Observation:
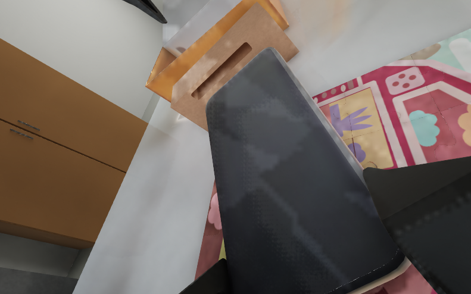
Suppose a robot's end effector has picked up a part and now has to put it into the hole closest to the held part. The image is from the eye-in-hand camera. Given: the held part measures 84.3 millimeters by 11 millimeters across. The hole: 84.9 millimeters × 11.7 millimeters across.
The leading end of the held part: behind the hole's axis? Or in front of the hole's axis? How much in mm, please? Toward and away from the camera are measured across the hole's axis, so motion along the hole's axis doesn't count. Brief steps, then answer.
Leading end at (238, 77), hole at (220, 72)
Gap along the axis ≈ 38.4 mm
Pushed straight in, it lands at (232, 60)
Its miss has a component of 8.9 px toward the viewer
Scale that way ≈ 0.86 px/mm
Offset = 8.9 / 0.86 = 10.3 mm
Answer: in front, 10.3 mm

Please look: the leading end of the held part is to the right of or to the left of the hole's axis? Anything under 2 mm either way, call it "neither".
right

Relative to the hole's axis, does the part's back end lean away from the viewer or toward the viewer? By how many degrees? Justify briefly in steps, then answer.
If it were straight, the part would be seen about 29° from end-on
It's seen about 33° from end-on
Its back end leans 33 - 29 = 4° away from the viewer, so its leading end points toward the viewer
Answer: away, 4°
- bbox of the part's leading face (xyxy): [208, 46, 271, 103]
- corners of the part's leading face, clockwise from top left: (208, 98), (264, 46), (271, 54), (215, 103)
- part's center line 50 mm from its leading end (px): (251, 110)
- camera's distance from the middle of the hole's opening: 26.5 cm
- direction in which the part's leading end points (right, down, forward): [-0.22, -0.62, 0.76]
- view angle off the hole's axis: 27°
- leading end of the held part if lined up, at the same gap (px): (224, 90)
